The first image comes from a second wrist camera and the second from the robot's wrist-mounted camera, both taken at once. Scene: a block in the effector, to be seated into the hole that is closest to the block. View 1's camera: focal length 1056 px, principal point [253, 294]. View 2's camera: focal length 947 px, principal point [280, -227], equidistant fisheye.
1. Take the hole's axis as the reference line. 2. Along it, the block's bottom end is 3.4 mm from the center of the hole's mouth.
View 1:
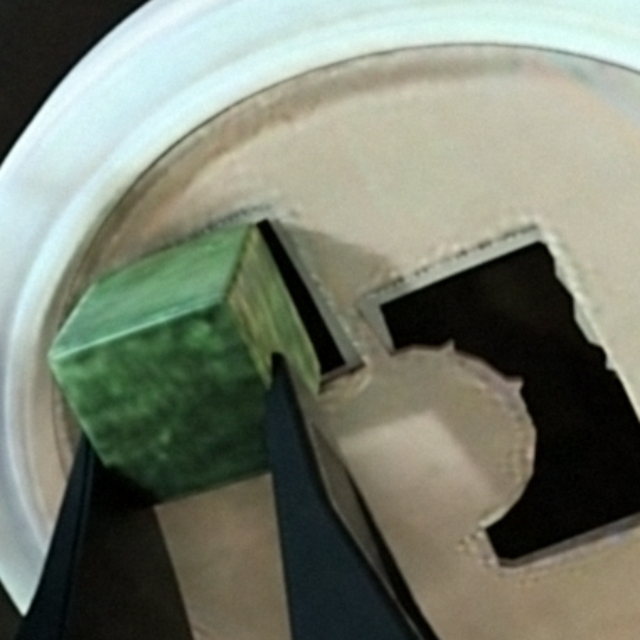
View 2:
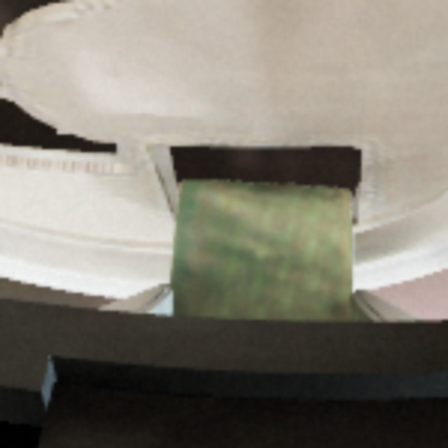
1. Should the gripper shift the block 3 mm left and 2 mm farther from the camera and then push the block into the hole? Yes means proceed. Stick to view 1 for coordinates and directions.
No. That move goes the wrong way. Twist the block 7 deg counterclockwise, as seen from its rear end. Move the block 3 mm right and 2 mm farther from the camera. Then push it straight in.

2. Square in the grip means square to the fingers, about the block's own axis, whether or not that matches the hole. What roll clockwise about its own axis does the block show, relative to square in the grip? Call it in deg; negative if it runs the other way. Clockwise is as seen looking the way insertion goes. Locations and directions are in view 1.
2

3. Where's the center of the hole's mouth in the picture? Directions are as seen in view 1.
[225, 330]

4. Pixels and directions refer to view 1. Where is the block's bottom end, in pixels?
[210, 321]

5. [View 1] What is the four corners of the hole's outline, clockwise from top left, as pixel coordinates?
[85, 293], [266, 199], [366, 367], [189, 446]

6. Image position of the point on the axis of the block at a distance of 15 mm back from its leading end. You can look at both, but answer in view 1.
[193, 363]

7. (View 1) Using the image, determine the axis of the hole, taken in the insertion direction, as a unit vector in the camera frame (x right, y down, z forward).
[0.14, -0.41, 0.90]

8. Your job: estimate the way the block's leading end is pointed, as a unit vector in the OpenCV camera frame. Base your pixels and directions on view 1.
[0.13, -0.41, 0.90]

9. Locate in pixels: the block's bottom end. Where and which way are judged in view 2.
[262, 214]

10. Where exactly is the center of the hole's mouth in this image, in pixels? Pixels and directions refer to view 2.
[260, 190]

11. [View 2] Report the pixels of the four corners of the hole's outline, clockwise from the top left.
[145, 144], [362, 145], [361, 225], [175, 224]

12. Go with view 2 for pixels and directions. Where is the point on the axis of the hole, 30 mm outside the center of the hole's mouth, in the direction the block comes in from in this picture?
[254, 344]

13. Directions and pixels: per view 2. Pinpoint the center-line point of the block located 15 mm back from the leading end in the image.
[258, 289]

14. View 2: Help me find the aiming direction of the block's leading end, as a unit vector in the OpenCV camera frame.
[0.03, -0.63, 0.78]

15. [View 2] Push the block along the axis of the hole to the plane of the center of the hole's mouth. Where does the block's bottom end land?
[263, 198]

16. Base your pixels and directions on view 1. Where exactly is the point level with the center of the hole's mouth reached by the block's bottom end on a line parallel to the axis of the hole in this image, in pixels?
[213, 313]
